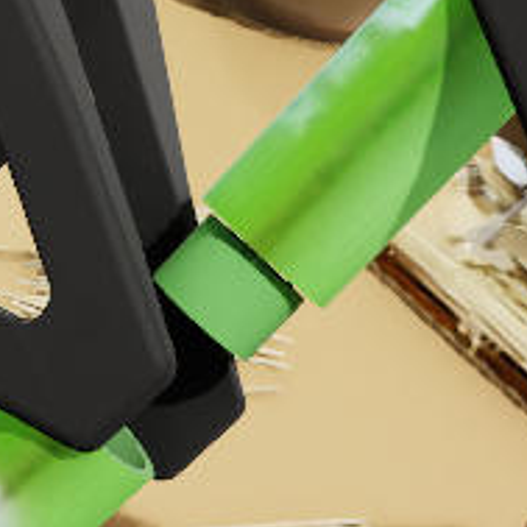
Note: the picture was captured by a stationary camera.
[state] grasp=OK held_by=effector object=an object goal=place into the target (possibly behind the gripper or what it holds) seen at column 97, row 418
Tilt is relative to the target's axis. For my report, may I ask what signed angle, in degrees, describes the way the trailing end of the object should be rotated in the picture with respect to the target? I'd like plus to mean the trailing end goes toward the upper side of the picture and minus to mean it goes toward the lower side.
-2.5°
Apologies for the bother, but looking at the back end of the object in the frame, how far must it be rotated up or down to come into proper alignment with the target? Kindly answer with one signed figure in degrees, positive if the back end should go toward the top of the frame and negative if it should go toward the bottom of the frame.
-2.5°
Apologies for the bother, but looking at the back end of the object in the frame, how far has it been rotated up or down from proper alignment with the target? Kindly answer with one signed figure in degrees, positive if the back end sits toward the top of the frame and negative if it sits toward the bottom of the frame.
+2.5°
